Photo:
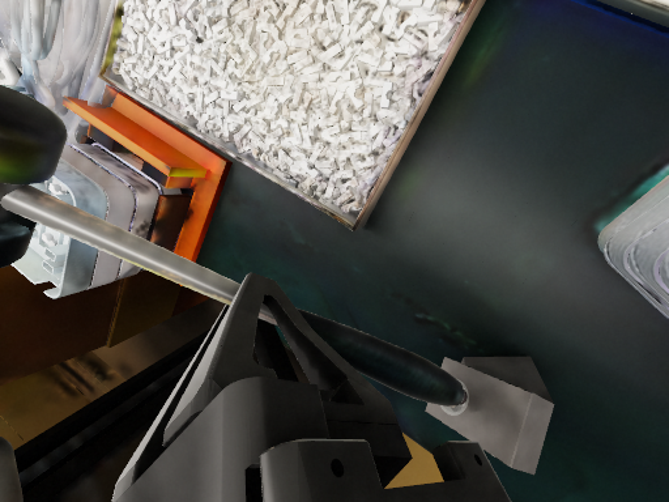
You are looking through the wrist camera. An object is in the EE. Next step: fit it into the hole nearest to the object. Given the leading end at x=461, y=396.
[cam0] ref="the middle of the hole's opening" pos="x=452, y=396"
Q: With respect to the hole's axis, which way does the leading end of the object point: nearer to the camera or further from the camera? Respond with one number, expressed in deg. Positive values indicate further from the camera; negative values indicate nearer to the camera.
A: -1
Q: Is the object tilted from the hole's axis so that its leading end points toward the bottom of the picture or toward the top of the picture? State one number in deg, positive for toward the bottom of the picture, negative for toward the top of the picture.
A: 0
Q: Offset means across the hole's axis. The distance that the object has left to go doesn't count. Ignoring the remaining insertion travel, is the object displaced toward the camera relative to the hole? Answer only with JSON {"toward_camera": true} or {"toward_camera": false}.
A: {"toward_camera": true}
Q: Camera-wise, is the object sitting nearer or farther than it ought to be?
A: nearer
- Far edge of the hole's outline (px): x=440, y=391
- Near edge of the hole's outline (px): x=465, y=401
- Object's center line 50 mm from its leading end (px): x=411, y=374
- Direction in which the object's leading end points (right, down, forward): [0.77, 0.47, 0.43]
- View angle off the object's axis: 35 degrees
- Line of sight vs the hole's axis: 35 degrees
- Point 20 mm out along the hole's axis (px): x=435, y=388
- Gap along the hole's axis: 10.6 mm
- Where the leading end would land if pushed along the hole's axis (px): x=470, y=400
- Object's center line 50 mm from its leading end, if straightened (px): x=411, y=375
